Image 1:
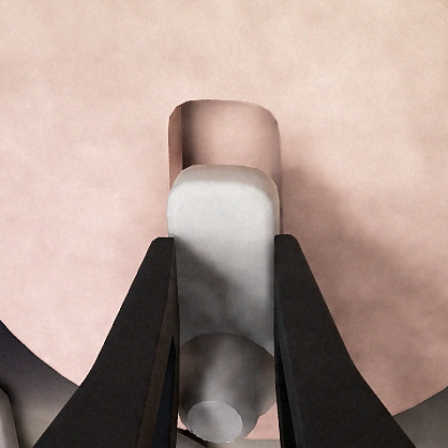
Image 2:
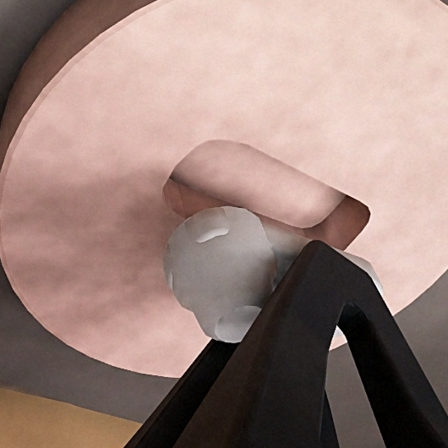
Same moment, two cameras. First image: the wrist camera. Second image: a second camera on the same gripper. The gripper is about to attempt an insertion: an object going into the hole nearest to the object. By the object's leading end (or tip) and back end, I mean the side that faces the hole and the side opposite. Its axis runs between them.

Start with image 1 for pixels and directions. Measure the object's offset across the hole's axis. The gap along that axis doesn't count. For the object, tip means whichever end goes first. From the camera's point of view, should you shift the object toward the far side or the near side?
The near side

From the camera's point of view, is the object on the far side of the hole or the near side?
The far side

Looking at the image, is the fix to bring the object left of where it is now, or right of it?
The fix is to bring it left.

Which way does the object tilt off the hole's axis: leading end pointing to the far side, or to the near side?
far side

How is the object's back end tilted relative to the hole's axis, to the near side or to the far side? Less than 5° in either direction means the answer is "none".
none
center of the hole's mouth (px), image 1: (226, 223)
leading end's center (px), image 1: (230, 282)
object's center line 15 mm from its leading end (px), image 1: (215, 337)
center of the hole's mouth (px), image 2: (271, 205)
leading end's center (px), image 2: (270, 259)
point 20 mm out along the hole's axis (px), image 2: (298, 277)
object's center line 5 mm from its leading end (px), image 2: (278, 279)
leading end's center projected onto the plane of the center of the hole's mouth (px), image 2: (253, 210)
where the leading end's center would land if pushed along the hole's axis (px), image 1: (242, 236)

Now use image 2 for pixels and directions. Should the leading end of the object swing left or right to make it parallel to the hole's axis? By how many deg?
right, 1°
